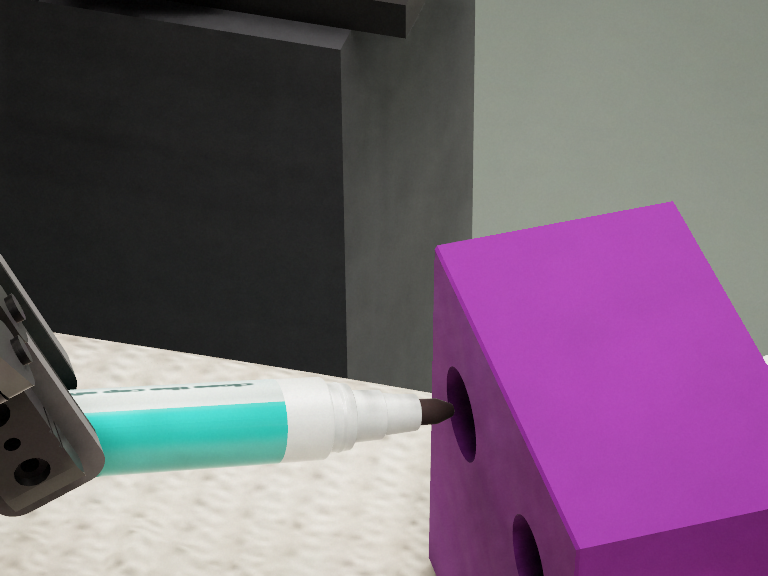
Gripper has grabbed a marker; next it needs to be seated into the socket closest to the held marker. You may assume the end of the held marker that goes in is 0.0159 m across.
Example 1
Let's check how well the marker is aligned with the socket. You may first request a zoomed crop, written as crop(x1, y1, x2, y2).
crop(190, 196, 570, 576)
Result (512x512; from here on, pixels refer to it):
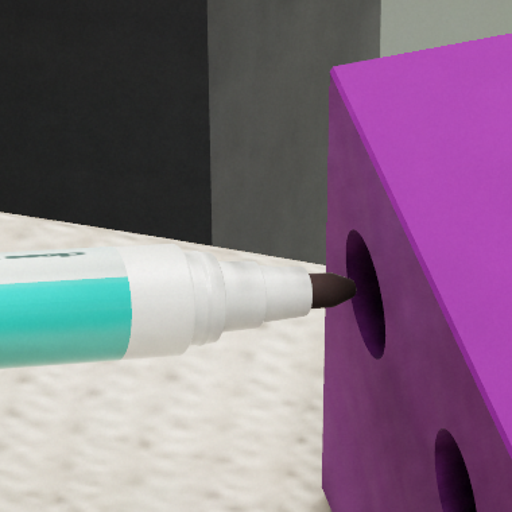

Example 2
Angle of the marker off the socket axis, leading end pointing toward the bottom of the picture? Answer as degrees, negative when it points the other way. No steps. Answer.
7

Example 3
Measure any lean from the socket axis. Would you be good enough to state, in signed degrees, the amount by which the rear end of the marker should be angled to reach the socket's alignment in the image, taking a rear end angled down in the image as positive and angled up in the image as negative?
+7°

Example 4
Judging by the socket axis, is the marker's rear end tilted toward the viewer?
Yes

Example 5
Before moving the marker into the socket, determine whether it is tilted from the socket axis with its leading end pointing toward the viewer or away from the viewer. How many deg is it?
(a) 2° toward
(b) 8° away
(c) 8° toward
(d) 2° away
b

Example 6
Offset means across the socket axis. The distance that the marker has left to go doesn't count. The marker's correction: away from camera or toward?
Away from the camera.

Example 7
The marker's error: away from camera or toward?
Toward the camera.
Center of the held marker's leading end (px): (354, 288)
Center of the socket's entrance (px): (365, 294)
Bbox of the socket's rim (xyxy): [345, 229, 385, 359]
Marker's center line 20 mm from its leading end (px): (222, 296)
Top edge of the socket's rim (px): (352, 229)
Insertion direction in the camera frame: [0.96, -0.18, 0.21]
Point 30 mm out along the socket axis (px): (162, 335)
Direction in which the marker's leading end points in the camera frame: [0.94, -0.04, 0.34]
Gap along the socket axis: 1.7 mm
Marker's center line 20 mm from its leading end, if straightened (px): (219, 315)
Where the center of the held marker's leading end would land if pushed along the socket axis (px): (365, 286)
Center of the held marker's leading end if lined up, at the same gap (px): (354, 296)
